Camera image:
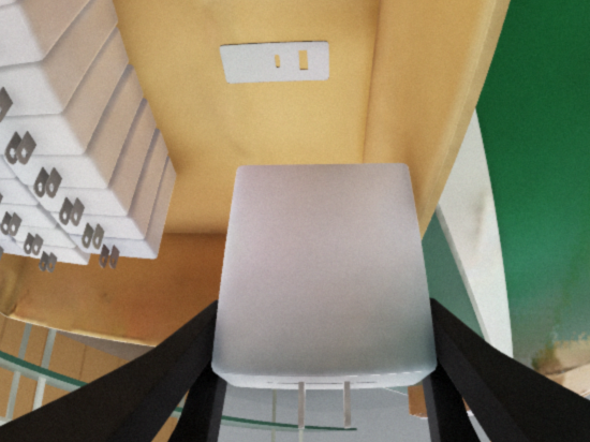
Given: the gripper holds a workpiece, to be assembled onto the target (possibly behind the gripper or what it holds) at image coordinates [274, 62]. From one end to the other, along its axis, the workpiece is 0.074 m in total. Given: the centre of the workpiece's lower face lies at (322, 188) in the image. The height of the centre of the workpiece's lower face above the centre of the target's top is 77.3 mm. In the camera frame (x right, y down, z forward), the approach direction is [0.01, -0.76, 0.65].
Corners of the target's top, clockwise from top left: (218, 45), (329, 40), (329, 80), (226, 83)
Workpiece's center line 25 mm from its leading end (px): (323, 257)
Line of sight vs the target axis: 37 degrees
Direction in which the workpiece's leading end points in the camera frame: [0.01, -0.76, 0.65]
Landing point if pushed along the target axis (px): (319, 51)
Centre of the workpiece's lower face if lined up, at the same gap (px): (260, 199)

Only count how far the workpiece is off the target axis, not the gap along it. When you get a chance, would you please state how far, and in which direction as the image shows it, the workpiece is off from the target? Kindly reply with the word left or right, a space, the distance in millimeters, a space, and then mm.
right 20.7 mm

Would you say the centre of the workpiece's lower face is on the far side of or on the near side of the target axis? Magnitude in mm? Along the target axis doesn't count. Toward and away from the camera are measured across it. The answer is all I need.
8.0 mm to the near side

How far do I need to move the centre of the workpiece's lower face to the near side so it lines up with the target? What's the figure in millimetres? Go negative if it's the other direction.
-8.0
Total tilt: 0 degrees
